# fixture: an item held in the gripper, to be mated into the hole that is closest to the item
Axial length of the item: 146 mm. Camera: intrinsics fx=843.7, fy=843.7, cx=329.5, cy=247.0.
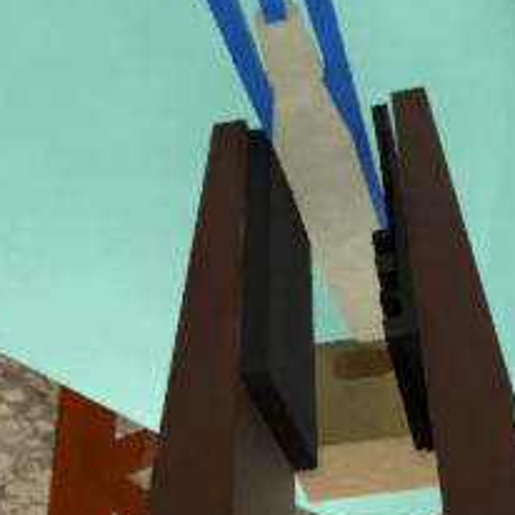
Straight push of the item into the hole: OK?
No. Swing the item's rear end 5° right and 5° farther from the camera, pivoting on its leading end. Move the item 5 mm left and 5 mm closer to the camera. Then push it straight in.

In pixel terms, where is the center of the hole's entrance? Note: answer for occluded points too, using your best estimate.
(364, 363)

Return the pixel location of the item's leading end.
(384, 331)

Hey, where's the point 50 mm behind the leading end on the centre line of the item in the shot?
(343, 216)

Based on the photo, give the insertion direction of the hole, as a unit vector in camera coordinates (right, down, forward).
[0.09, 0.52, 0.85]

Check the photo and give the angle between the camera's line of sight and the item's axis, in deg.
21°

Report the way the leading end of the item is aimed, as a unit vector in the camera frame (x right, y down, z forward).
[0.18, 0.43, 0.88]

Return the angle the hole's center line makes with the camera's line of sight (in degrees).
24°

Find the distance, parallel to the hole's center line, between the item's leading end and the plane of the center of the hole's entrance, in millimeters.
3 mm

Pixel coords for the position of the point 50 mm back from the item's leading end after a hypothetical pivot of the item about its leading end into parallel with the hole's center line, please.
(371, 187)

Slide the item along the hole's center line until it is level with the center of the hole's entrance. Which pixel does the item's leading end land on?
(384, 336)

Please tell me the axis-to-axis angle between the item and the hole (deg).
7°
